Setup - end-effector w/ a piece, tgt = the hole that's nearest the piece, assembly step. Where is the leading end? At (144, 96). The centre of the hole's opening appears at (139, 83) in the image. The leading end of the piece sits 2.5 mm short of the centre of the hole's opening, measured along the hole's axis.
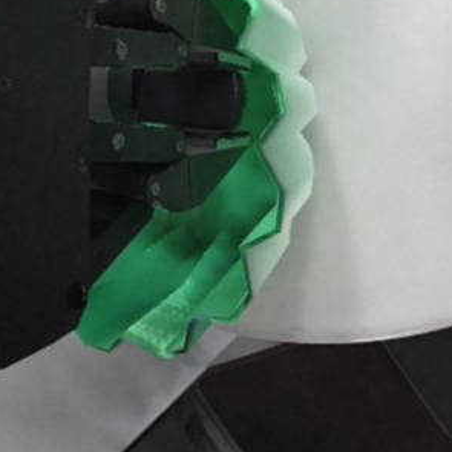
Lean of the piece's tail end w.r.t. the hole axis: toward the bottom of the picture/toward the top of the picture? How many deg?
0.4° up
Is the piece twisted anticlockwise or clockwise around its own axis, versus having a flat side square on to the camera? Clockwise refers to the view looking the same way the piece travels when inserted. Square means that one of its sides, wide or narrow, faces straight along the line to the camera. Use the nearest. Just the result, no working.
clockwise
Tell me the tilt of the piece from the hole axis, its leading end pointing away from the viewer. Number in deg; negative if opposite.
+11.0
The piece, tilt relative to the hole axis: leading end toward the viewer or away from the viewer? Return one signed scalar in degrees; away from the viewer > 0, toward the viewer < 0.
+11.0
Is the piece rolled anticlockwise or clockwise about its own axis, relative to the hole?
clockwise
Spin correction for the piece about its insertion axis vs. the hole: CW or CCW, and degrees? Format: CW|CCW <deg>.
CCW 13.2
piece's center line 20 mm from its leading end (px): (184, 98)
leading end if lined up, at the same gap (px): (144, 84)
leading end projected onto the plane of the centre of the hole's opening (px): (139, 96)
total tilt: 11.0°
